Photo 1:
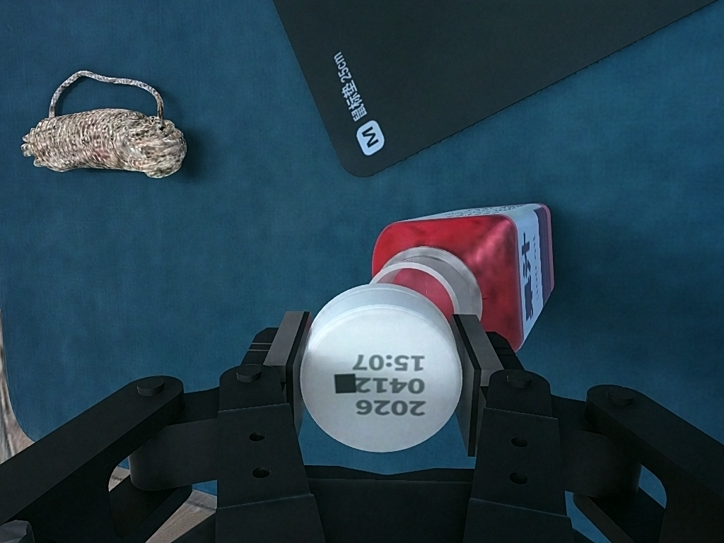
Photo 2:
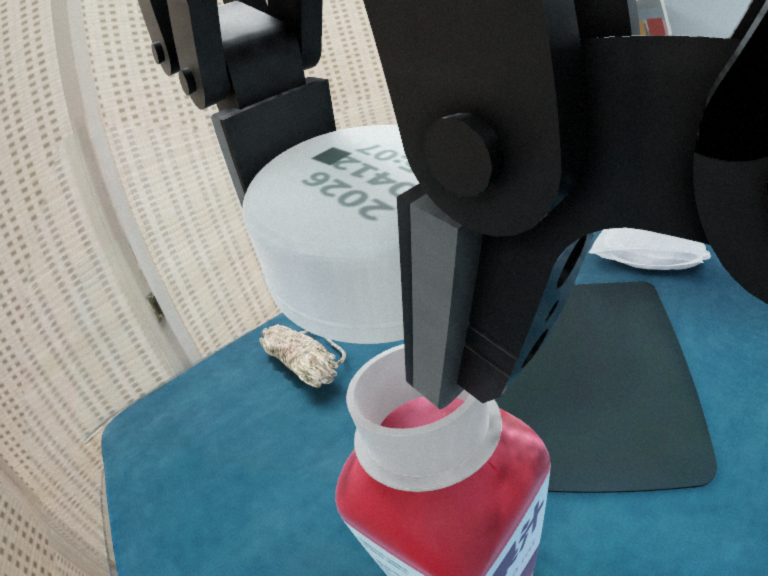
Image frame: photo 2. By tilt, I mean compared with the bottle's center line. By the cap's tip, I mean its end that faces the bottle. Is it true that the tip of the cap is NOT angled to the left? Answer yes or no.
no
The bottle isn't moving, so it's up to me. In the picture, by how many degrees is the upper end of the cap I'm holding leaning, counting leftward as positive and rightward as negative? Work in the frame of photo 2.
-7.0°
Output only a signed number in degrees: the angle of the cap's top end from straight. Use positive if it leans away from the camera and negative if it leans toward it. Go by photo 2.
-22.9
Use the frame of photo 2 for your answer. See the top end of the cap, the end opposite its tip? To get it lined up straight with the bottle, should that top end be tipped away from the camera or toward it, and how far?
Away from the camera, 22.9 degrees.
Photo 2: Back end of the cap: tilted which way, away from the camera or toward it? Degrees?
Toward the camera, 22.9°
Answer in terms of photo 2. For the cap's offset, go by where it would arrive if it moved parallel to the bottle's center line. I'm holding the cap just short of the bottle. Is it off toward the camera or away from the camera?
It's off toward the camera.
